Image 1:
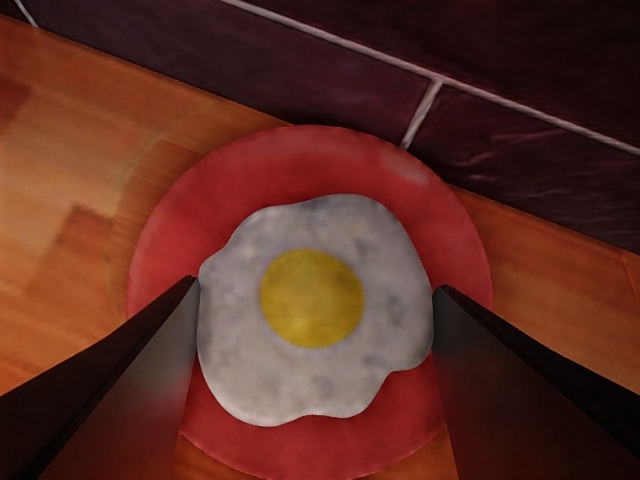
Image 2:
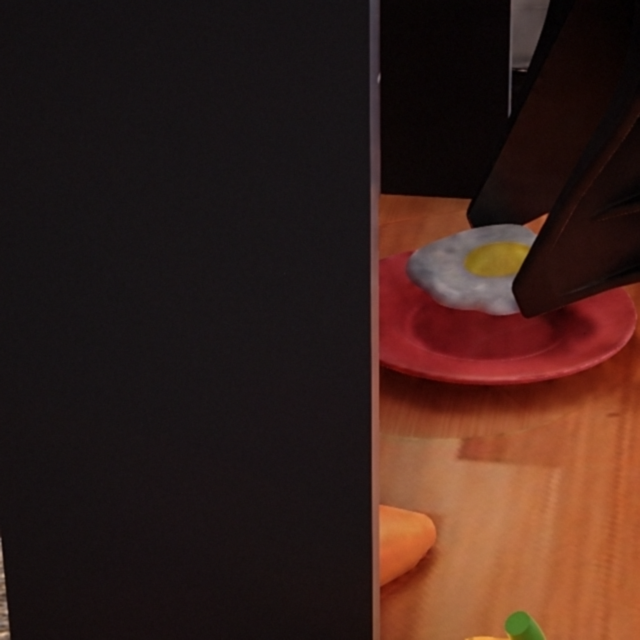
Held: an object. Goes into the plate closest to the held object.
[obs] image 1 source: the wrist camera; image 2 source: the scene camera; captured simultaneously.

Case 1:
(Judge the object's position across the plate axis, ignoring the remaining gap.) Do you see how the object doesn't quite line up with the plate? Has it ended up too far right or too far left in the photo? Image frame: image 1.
It's ended up too far left.
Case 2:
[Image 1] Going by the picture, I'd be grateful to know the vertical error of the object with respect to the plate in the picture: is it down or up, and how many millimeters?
Down, 5.0 mm
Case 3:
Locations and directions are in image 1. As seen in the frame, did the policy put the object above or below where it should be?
Below
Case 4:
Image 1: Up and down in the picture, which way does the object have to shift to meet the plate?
Up
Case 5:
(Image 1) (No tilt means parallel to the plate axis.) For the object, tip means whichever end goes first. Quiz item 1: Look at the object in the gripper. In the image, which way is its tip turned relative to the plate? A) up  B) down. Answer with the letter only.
B
